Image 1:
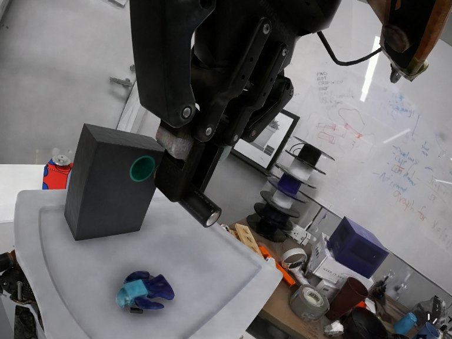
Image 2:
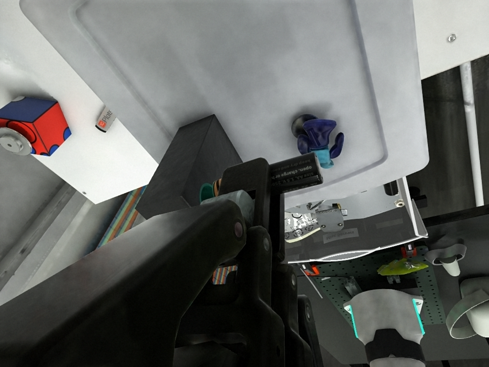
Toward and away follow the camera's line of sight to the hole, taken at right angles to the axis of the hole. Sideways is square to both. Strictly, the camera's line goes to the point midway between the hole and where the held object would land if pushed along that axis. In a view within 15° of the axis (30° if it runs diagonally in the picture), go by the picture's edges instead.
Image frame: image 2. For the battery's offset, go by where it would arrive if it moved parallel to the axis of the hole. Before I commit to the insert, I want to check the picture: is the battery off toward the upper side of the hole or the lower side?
It's off toward the upper side in the picture.

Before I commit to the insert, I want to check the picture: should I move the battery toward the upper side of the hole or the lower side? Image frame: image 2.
Move it toward the lower side in the picture.

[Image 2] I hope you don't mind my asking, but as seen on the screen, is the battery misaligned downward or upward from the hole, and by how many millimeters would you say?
Upward, 2 mm

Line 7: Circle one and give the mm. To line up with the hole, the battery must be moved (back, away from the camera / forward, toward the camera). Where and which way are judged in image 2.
Back, away from the camera, 8 mm
